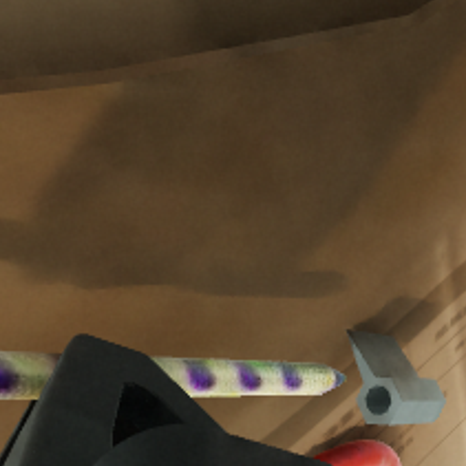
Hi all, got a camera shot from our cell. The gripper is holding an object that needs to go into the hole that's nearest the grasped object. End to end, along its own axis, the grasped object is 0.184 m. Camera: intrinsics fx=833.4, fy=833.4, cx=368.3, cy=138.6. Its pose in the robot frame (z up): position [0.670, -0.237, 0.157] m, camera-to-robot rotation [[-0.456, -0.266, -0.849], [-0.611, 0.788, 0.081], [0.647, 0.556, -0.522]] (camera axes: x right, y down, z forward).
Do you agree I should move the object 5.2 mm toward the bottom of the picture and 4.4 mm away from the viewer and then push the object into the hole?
No. Swing the object's rear end 3° toward the viewer, pivoting on its leading end. Then make that move, and slide it straight in.
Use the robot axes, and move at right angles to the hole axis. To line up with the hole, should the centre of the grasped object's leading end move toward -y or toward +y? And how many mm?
+y, 6.8 mm
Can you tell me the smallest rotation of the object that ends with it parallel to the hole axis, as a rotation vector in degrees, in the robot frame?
[0, -2, -3]
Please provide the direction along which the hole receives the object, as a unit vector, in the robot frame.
[-1.00, 0.00, 0.00]
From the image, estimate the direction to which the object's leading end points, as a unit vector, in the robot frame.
[-1.00, -0.05, 0.03]
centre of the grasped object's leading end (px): (344, 378)
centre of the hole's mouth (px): (378, 400)
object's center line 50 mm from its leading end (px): (211, 377)
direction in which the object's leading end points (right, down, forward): [0.51, 0.24, 0.83]
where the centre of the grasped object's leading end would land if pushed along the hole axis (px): (392, 381)
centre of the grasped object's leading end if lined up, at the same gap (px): (327, 400)
